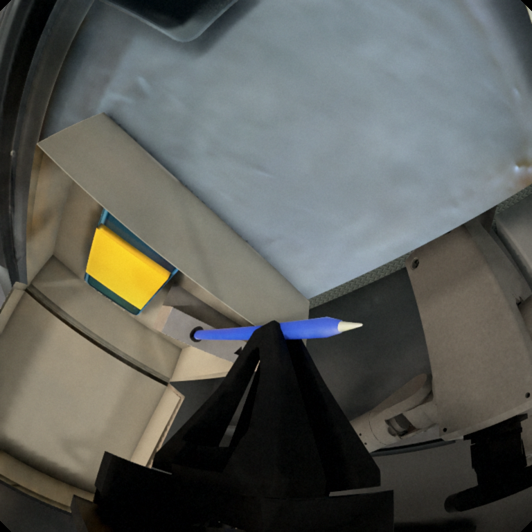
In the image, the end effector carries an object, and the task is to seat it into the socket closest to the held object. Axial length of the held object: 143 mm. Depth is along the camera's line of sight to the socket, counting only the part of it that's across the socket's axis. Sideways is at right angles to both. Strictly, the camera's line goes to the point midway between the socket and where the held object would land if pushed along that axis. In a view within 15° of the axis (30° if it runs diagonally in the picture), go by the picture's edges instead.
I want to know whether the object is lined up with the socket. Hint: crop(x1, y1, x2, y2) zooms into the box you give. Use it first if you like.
crop(150, 310, 250, 410)
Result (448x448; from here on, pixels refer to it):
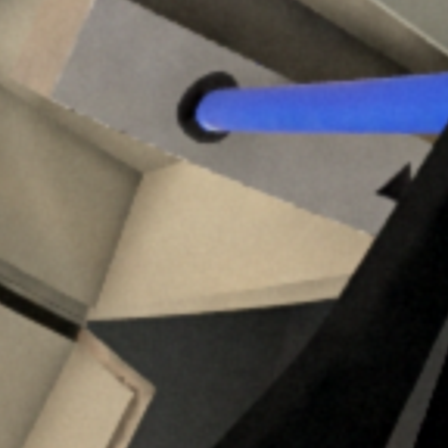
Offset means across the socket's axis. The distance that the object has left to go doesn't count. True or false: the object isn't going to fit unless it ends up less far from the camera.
False
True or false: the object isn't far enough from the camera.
True
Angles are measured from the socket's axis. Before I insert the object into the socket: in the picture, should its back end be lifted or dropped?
Dropped
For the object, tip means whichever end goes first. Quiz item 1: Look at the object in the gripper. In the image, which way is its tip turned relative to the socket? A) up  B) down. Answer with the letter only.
B
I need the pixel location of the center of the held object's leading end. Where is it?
(209, 110)
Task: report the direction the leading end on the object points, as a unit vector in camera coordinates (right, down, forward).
[-0.61, 0.24, 0.76]
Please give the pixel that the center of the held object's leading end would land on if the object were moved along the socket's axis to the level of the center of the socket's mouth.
(189, 103)
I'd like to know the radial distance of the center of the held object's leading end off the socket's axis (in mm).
4.2 mm
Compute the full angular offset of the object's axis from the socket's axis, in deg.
7.8 deg
